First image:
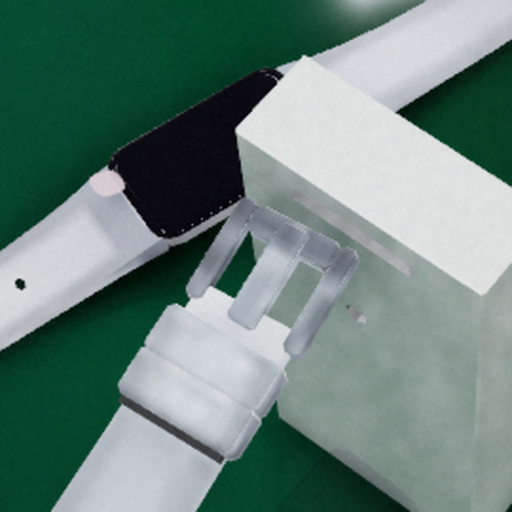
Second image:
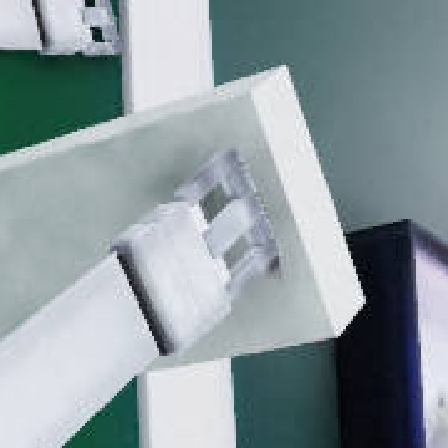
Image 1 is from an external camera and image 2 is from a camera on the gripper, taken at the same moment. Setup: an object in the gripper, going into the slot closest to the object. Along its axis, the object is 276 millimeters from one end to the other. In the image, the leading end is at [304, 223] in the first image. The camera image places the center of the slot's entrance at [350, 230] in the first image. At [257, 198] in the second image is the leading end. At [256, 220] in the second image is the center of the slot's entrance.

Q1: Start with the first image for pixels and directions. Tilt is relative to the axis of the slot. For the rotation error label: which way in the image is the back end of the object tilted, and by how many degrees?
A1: Right, 8°

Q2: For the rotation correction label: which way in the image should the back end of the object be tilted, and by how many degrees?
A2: Left, 8°

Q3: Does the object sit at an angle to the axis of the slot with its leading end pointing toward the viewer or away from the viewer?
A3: Toward

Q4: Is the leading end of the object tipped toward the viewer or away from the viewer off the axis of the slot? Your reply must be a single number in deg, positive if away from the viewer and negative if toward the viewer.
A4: -10

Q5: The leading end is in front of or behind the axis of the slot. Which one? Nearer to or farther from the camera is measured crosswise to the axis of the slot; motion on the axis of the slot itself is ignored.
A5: In front

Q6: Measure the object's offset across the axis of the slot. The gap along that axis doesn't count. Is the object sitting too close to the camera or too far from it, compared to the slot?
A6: Too close
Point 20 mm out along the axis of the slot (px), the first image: [265, 326]
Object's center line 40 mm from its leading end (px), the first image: [152, 451]
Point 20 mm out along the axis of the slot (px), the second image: [212, 262]
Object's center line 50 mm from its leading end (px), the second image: [86, 345]
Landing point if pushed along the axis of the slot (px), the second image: [266, 190]
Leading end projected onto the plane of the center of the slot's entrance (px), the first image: [324, 201]
